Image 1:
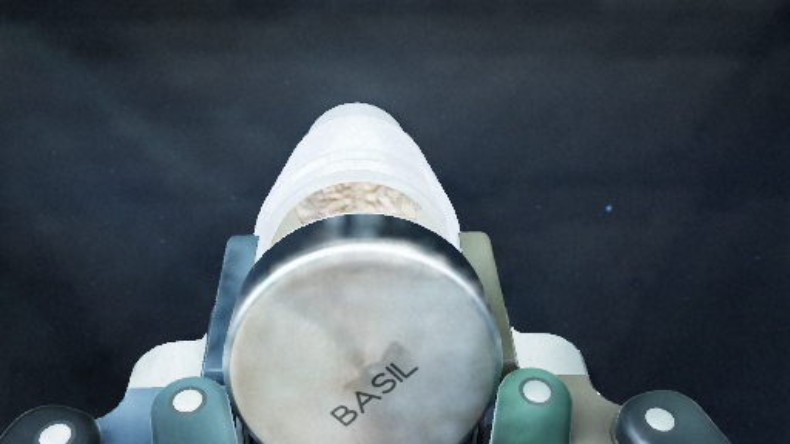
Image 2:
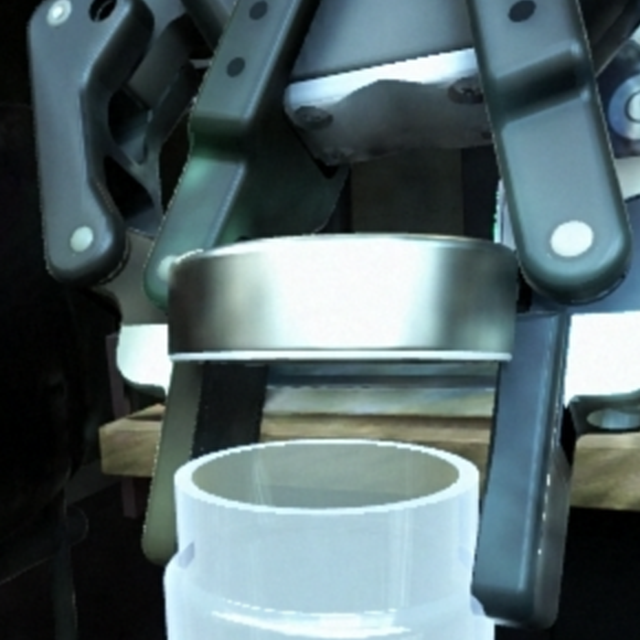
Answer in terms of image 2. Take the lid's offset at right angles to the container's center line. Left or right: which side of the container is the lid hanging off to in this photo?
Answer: right
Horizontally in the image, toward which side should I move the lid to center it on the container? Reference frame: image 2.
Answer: The left.
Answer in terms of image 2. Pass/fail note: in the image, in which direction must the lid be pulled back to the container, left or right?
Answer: Left
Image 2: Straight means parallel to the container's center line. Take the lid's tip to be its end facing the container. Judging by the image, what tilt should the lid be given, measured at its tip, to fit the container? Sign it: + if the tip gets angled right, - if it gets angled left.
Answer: 3°
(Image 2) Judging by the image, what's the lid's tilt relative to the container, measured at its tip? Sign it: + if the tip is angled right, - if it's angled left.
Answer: -3°
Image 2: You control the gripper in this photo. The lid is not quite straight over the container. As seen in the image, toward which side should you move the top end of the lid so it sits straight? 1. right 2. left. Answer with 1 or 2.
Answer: 2
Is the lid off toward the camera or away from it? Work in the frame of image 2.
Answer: away
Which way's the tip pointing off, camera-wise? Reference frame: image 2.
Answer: Toward the camera.
